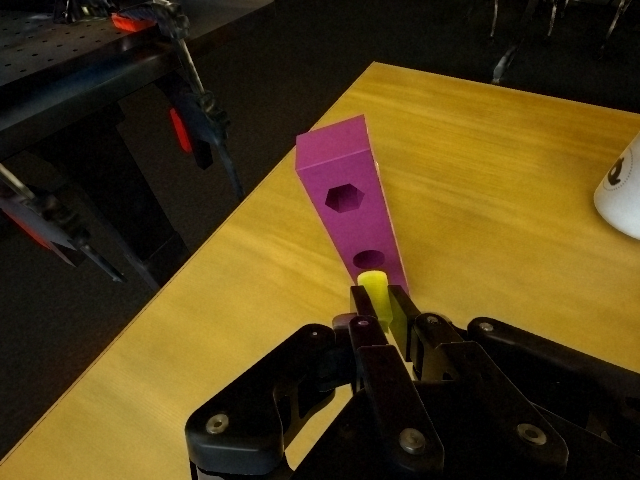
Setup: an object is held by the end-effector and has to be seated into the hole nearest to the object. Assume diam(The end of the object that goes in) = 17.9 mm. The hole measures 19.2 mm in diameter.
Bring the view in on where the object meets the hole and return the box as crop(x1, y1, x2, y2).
crop(290, 200, 420, 330)
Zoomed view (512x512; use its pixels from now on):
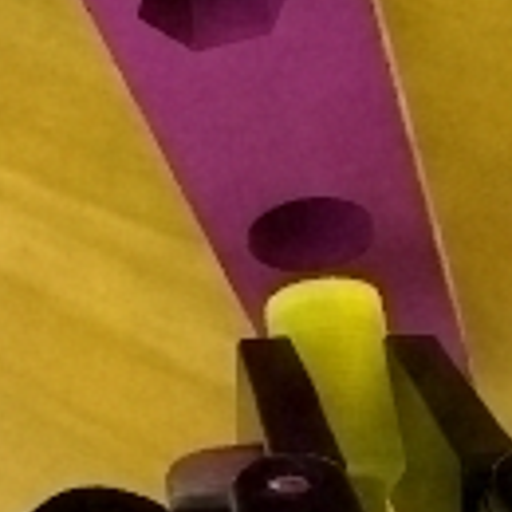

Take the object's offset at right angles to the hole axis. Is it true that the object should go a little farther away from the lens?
Yes

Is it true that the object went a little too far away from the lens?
No

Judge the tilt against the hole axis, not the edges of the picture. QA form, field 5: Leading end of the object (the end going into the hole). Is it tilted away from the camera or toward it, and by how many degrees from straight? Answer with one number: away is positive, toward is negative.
-6.2°

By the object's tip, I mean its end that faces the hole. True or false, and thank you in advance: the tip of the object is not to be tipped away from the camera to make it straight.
False

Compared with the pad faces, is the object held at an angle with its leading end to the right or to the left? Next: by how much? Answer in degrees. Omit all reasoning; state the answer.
0.6 degrees right

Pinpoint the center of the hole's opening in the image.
(311, 236)

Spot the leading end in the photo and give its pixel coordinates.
(322, 303)

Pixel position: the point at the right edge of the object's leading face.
(379, 296)

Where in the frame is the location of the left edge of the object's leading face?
(265, 309)

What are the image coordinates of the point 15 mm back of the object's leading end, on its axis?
(335, 404)

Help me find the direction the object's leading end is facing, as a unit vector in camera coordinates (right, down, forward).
[-0.03, -0.84, 0.54]

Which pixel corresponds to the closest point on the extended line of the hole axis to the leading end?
(321, 309)

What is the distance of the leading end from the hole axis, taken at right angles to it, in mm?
2
